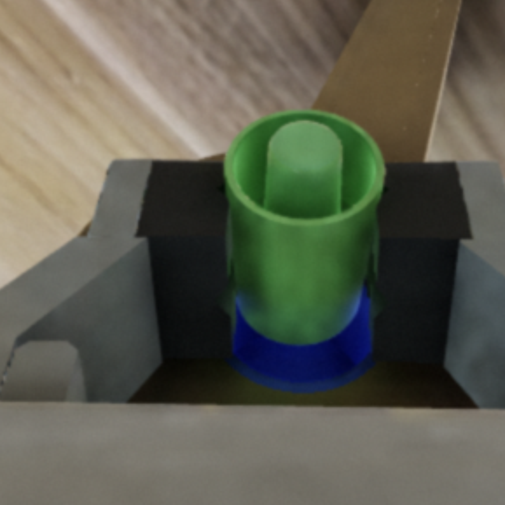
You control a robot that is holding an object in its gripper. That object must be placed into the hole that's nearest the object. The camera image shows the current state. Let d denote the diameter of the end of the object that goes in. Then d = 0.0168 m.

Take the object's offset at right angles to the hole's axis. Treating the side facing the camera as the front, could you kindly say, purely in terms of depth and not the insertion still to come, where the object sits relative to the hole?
Behind it
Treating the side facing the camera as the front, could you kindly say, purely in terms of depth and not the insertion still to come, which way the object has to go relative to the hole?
Toward the front
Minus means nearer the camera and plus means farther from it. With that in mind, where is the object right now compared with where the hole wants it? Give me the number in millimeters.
+2 mm
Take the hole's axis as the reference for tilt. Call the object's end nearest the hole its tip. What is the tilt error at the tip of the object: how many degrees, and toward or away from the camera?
5° away from the camera
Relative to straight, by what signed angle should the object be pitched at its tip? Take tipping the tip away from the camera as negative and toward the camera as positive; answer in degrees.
+5°
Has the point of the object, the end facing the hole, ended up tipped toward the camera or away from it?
Away from it
